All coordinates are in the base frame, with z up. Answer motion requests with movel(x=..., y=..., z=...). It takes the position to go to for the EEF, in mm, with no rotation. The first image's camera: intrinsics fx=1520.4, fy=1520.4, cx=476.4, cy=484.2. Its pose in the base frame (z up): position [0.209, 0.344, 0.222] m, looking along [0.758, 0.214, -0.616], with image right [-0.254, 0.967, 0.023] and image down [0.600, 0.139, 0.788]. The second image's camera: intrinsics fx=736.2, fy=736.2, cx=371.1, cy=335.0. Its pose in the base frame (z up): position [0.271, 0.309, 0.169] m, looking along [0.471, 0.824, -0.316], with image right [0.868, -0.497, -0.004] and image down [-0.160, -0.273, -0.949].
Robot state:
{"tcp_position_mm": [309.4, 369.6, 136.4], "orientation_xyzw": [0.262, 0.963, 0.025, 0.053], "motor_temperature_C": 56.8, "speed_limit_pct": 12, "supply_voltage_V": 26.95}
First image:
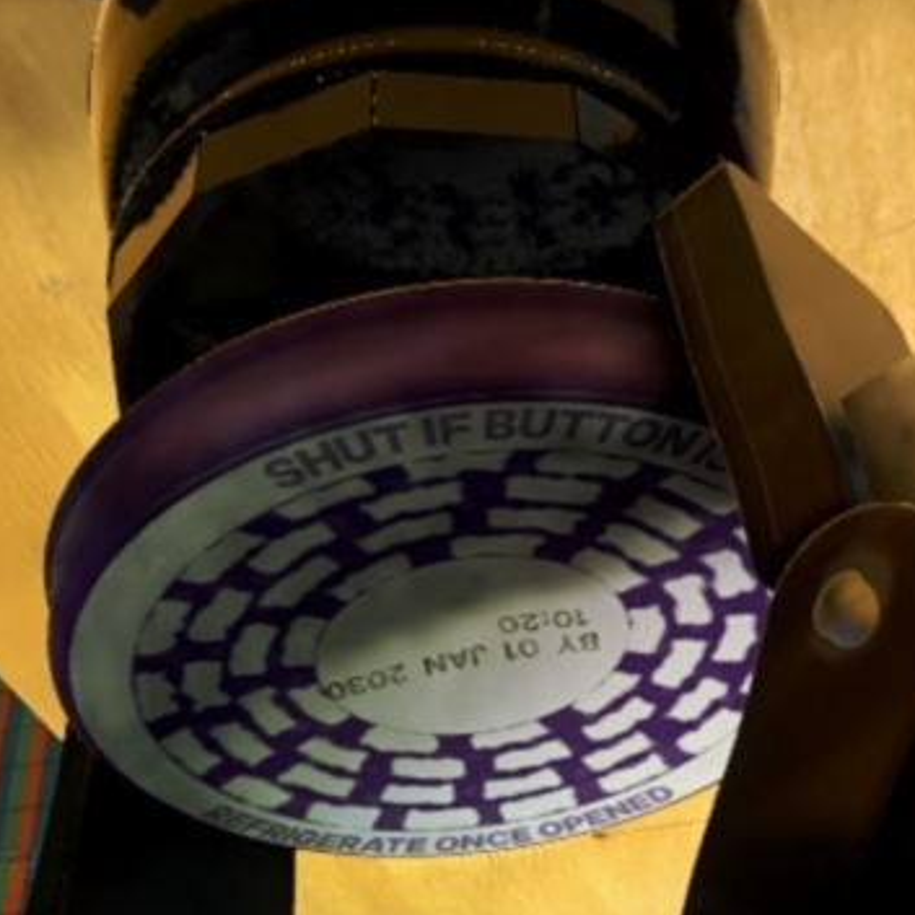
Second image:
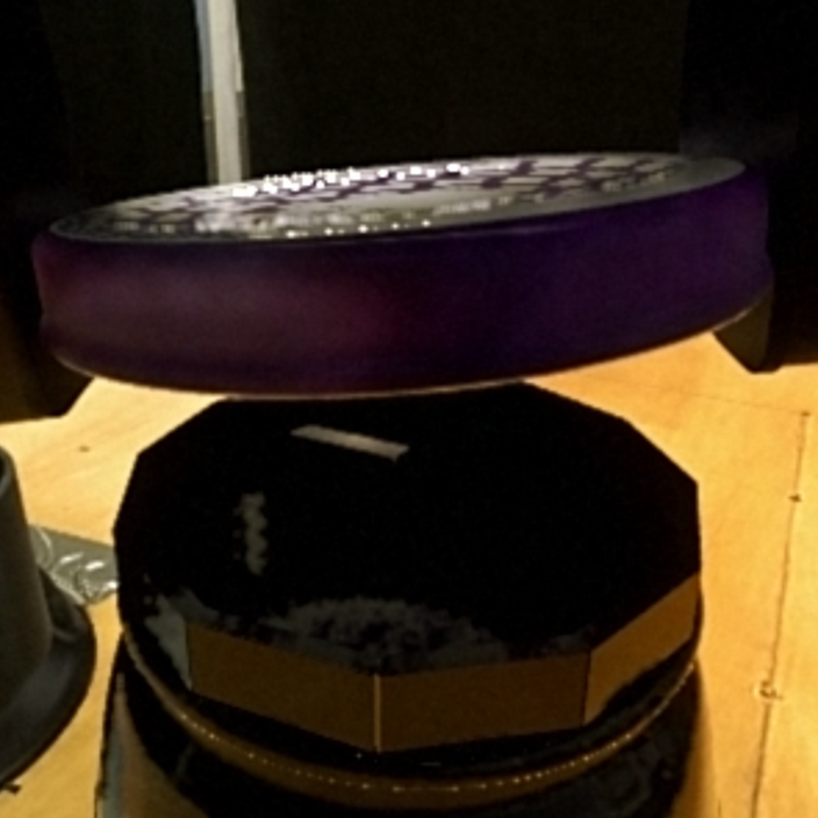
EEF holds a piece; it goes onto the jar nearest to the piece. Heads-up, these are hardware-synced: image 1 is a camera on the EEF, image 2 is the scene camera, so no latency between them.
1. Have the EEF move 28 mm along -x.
movel(x=281.4, y=369.6, z=136.4)
